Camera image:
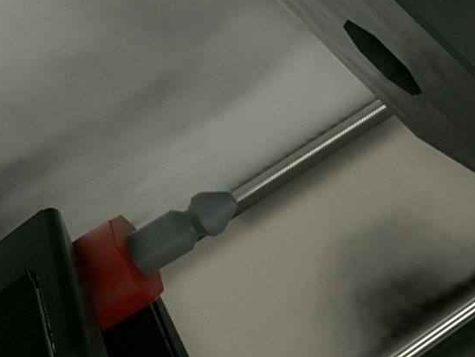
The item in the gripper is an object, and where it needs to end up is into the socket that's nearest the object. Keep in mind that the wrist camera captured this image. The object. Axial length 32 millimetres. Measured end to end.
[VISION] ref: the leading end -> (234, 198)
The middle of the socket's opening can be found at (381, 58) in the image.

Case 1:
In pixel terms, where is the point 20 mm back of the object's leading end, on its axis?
(108, 273)
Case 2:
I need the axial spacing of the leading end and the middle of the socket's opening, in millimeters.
25.6 mm
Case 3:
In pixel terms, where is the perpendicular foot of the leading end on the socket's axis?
(233, 200)
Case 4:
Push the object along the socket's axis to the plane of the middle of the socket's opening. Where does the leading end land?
(376, 62)
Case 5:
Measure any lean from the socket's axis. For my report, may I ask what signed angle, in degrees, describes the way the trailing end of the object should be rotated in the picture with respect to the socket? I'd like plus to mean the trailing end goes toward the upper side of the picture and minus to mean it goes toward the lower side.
-13°
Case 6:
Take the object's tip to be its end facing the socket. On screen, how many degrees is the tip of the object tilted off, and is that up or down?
13°, down
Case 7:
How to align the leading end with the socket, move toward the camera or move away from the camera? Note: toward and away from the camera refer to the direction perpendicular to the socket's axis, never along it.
toward
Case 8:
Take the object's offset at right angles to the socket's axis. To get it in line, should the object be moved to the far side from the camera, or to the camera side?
To the camera side, 3.8 mm.
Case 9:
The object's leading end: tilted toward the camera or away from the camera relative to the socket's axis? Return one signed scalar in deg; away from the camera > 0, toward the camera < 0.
-6
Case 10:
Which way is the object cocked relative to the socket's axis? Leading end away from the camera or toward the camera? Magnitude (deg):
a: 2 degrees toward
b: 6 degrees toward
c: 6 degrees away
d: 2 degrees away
b
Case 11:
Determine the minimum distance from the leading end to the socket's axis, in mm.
3.8 mm
